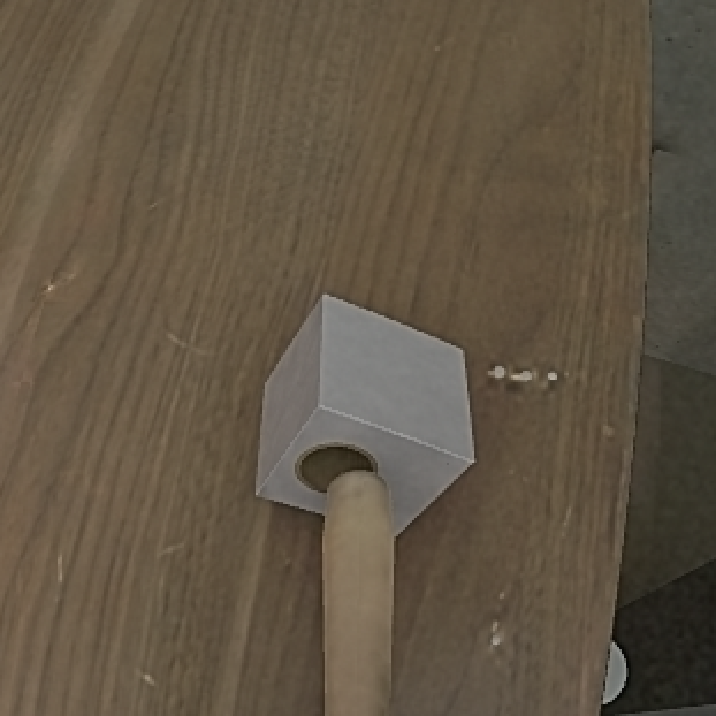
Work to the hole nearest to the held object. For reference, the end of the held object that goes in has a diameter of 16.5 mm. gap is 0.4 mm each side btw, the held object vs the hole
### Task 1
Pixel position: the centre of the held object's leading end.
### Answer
(359,483)
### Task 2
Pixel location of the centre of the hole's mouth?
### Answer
(336,469)
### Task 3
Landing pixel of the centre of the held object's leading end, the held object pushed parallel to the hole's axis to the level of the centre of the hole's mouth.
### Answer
(359,478)
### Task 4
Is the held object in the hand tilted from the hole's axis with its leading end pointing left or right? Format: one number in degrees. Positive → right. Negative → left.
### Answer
0.3
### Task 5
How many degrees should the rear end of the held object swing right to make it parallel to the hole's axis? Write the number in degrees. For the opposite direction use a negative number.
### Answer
0.3
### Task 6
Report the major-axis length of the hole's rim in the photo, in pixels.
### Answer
72 px
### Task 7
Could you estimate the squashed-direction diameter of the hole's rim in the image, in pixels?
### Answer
44 px
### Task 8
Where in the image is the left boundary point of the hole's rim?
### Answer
(299,469)
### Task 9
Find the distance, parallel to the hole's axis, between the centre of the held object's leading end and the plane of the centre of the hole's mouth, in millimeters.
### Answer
1 mm
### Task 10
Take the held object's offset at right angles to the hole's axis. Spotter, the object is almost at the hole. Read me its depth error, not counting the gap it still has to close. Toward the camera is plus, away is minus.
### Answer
-3 mm
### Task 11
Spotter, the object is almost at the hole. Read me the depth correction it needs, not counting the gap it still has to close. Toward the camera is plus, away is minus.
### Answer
+3 mm
